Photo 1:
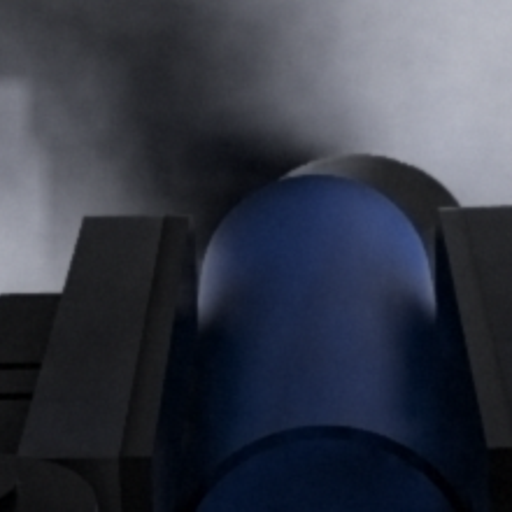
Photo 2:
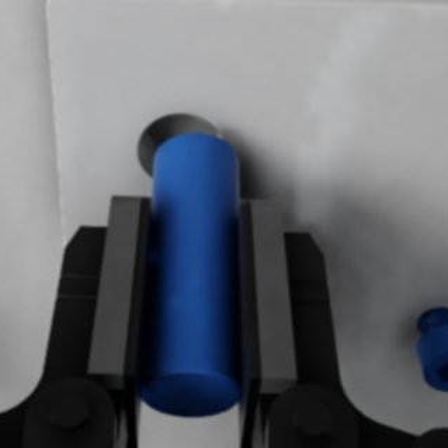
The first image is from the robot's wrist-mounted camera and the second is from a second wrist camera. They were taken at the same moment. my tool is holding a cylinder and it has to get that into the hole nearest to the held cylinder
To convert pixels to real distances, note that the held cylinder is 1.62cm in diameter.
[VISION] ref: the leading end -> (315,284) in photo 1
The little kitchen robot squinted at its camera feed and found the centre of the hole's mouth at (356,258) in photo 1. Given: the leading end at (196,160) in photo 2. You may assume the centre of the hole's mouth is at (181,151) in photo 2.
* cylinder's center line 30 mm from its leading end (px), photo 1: (320,442)
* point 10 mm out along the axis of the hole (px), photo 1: (359,339)
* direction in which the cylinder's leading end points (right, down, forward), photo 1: [-0.01, -0.10, 0.99]
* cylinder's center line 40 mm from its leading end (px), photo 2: (191,344)
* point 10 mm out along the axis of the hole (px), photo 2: (180,180)
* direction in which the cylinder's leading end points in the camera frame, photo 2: [0.02, -0.77, 0.63]
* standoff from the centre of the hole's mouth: 0.3 cm
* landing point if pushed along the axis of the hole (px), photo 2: (196,151)
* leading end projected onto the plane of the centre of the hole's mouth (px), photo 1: (315,260)
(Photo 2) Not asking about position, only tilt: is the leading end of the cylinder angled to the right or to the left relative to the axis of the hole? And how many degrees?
right, 1 degree
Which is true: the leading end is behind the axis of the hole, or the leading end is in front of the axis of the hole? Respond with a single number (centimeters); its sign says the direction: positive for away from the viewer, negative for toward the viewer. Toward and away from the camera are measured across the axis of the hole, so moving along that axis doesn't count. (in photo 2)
0.0
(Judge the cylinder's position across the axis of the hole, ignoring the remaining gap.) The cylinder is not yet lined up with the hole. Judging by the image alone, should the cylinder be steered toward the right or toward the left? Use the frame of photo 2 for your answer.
Toward the left
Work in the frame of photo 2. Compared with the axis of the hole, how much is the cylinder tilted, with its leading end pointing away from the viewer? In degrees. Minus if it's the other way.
-15
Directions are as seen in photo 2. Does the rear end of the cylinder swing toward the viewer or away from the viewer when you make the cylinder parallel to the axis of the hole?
toward
